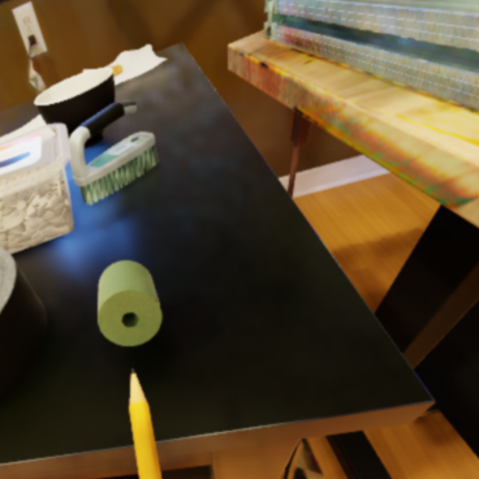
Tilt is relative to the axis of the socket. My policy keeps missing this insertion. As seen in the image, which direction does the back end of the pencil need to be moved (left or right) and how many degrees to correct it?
Left, 2 degrees
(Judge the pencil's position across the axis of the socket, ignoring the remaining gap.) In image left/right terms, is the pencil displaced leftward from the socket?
Yes
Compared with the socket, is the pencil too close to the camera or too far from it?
Too close
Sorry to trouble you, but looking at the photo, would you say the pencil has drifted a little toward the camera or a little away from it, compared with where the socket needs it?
toward
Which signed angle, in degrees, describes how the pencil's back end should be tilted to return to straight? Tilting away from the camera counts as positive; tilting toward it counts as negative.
-20°
